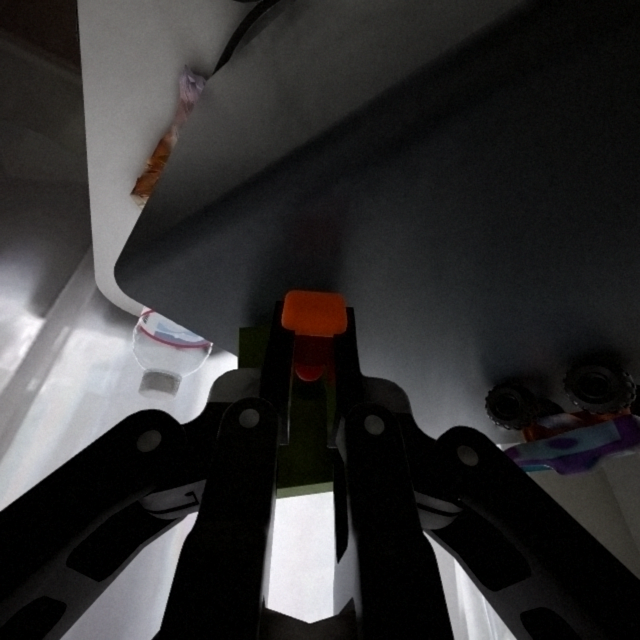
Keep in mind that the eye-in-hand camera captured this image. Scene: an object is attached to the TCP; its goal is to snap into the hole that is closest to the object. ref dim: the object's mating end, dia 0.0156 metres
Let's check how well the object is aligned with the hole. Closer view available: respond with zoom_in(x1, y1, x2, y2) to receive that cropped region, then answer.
zoom_in(230, 260, 420, 450)
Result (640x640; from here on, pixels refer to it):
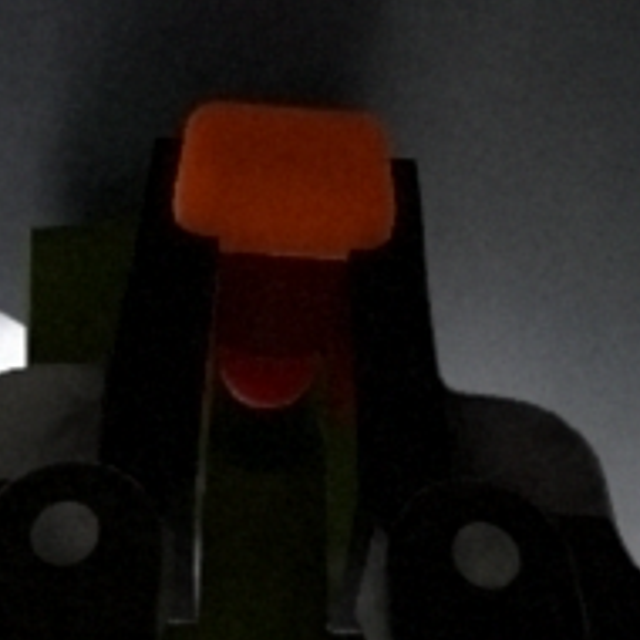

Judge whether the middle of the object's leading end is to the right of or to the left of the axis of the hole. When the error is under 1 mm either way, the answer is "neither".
neither

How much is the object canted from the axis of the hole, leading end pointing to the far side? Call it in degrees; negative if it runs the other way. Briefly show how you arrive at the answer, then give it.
If it were straight, the object would be seen about 23° from end-on
It's seen about 45° from end-on
Its rear end leans 45 - 23 = 22° to the far side, so its leading end points to the near side
=> -22

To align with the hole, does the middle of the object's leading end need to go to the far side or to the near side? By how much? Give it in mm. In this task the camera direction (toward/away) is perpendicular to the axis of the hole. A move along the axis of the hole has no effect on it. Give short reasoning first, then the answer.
Leading end at (264, 393), hole at (266, 398)
Gap along the axis ≈ 8.2 mm
Pushed straight in, it lands at (261, 422)
Its miss has a component of 24.6 px to the near side
Scale that way ≈ 8.43 px/mm
Offset = 24.6 / 8.43 = 2.9 mm
=> 2.9 mm to the far side
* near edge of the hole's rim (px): (258, 472)
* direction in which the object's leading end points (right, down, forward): [-0.09, 0.82, 0.57]
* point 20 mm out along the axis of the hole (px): (275, 317)
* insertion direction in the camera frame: [-0.07, 0.55, 0.83]
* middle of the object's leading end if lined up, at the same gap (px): (269, 368)
